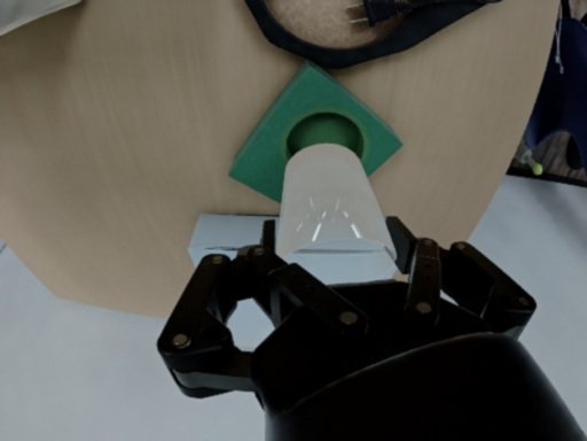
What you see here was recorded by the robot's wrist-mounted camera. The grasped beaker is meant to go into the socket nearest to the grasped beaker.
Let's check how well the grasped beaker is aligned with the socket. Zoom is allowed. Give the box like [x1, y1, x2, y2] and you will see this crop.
[170, 40, 450, 320]
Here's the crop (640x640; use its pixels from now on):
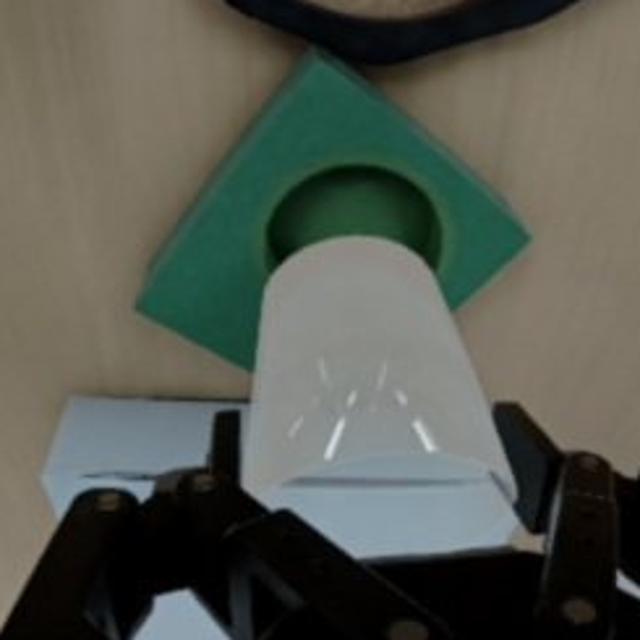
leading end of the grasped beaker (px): (350, 305)
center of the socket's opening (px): (354, 248)
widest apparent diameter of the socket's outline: 180 px
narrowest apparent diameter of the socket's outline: 156 px
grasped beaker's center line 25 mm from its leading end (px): (358, 361)
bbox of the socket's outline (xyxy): [263, 164, 442, 321]
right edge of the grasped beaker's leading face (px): (437, 291)
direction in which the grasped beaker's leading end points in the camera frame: [-0.03, -0.82, 0.58]
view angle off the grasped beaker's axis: 45.1°
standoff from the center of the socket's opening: 25 mm
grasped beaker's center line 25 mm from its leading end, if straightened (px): (357, 351)
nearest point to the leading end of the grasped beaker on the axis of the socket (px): (361, 284)
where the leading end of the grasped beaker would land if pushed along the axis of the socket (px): (344, 267)
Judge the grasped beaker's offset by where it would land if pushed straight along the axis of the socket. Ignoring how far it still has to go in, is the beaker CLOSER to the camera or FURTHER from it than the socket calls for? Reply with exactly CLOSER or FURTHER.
FURTHER
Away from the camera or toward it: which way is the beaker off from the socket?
away
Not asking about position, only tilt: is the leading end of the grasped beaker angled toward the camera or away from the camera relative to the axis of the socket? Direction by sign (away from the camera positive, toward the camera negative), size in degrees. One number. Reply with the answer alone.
-9.8
